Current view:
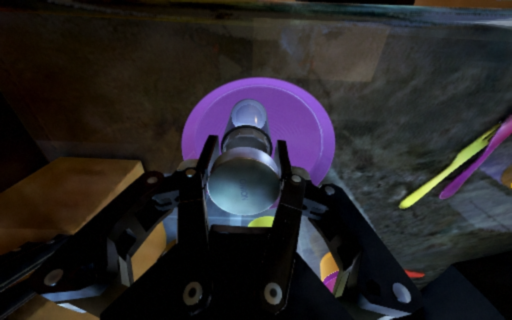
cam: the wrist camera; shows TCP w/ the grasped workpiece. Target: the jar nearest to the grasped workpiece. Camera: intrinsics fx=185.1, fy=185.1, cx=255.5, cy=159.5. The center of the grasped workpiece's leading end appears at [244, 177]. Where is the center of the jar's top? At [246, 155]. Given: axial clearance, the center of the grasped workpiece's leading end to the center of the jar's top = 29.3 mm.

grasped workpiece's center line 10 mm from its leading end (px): [244, 186]
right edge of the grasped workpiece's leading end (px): [278, 179]
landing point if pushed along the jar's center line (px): [246, 153]
